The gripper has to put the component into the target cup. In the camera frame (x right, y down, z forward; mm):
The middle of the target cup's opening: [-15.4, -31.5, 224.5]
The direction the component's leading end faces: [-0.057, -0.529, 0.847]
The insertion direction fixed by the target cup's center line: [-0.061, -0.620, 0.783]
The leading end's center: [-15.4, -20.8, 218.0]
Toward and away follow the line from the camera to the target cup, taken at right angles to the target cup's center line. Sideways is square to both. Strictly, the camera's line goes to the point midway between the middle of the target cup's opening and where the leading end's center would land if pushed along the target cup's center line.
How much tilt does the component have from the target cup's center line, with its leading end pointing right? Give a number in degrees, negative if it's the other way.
0
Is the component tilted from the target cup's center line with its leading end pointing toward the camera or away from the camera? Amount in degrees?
away, 6 degrees
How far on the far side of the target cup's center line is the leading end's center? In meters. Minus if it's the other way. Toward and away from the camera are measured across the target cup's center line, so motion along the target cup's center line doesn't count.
0.004
